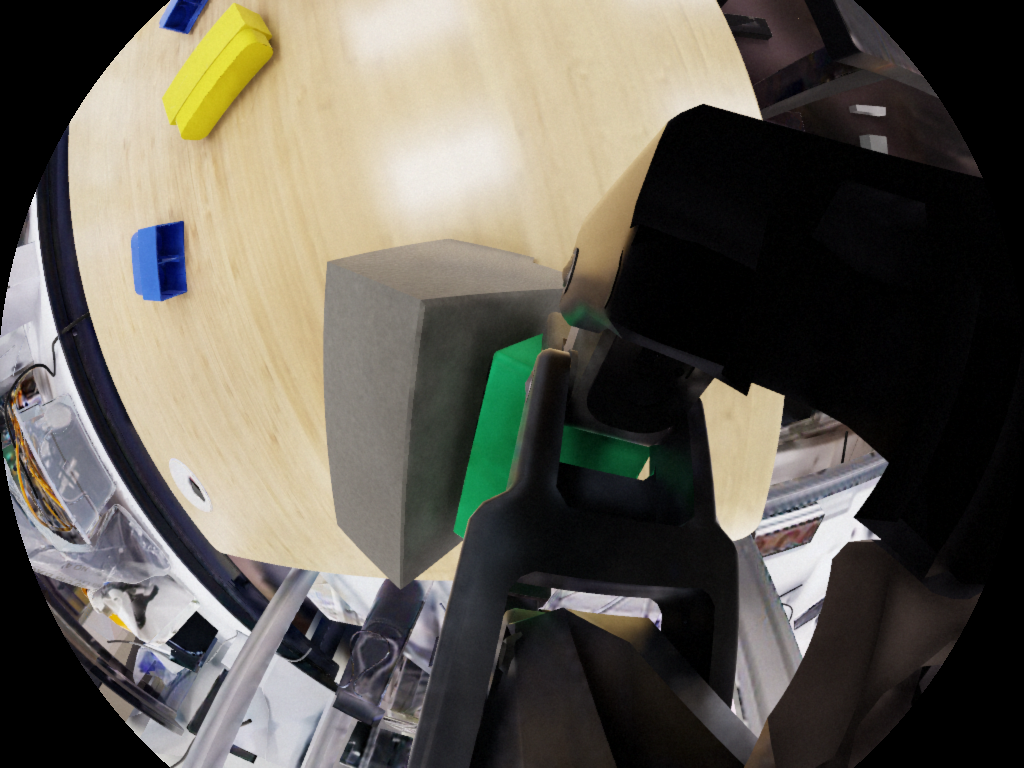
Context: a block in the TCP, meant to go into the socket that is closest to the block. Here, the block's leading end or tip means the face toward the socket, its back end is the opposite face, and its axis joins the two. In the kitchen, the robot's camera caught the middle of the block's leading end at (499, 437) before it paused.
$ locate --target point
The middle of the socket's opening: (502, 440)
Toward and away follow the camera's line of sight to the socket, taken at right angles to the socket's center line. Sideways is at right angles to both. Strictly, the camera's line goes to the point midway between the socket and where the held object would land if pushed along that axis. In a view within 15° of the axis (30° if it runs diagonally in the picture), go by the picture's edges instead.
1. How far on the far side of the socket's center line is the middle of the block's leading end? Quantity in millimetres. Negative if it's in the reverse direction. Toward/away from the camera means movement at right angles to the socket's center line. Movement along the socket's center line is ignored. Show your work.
Leading end at (499, 437), socket at (502, 440)
Gap along the axis ≈ 4.1 mm
Pushed straight in, it lands at (488, 430)
Its miss has a component of 17.1 px towards the camera
Scale that way ≈ 1.25 px/mm
Offset = 17.1 / 1.25 = 13.7 mm
Answer: -13.7
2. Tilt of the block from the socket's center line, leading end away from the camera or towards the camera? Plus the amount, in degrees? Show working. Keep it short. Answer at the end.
Leading end at (499, 437)
10 mm back along its center line: (527, 453)
If it were straight, that would be at (526, 453)
The difference has a component of 0.7 px away from the camera
At about 1.05 px/mm, that's 0.7 / 1.05 = 0.7 mm
Its back end leans asin(0.7 / 10) = 4° that way, so its leading end points towards the camera
Answer: 4 deg towards
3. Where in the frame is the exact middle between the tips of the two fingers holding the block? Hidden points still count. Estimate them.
(549, 431)
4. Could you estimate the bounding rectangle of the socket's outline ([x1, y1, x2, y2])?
[454, 338, 555, 531]
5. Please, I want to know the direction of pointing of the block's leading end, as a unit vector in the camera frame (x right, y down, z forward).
[-0.84, -0.41, 0.36]
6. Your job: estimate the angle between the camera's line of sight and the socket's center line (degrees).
68
